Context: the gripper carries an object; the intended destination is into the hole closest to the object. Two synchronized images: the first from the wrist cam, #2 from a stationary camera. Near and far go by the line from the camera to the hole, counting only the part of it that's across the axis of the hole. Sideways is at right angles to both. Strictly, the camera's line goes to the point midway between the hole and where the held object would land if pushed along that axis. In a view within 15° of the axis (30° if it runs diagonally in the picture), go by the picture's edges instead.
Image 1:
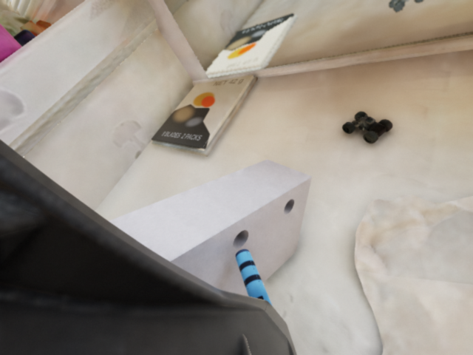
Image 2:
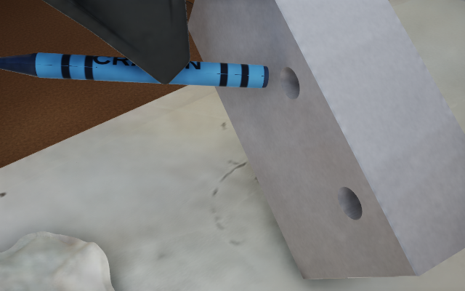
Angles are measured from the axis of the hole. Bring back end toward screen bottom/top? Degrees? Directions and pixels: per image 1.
Toward screen top, 24°
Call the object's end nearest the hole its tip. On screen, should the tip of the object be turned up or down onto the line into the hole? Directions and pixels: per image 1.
down
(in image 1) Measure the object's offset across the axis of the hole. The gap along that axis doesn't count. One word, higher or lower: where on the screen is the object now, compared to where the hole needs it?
lower
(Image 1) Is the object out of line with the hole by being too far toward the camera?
Yes
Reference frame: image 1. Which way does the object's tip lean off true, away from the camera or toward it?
Away
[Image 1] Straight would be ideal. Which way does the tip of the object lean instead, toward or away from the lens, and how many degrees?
Away from the lens, 7°
